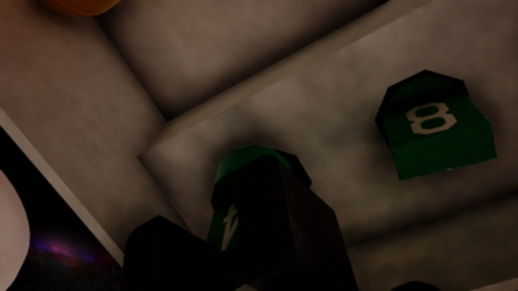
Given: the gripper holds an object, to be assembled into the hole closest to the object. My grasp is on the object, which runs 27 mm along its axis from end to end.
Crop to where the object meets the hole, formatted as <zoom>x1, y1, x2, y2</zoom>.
<zoom>200, 70, 390, 260</zoom>
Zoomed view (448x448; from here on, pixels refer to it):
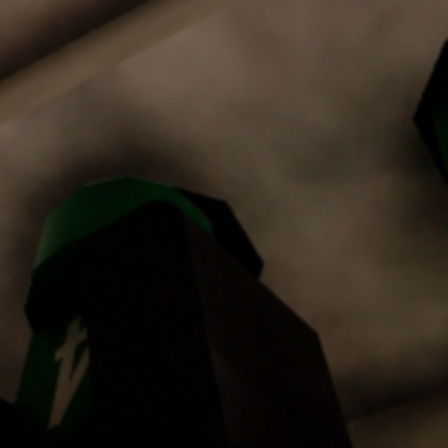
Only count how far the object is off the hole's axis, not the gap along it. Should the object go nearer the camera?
No
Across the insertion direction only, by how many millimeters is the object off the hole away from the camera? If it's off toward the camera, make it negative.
-4 mm
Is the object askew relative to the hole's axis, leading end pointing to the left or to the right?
left
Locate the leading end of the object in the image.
(130, 242)
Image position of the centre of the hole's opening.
(164, 267)
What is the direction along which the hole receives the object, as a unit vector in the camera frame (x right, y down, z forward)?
[0.16, -0.44, 0.89]
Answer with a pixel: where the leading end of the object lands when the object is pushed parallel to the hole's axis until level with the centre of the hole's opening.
(136, 225)
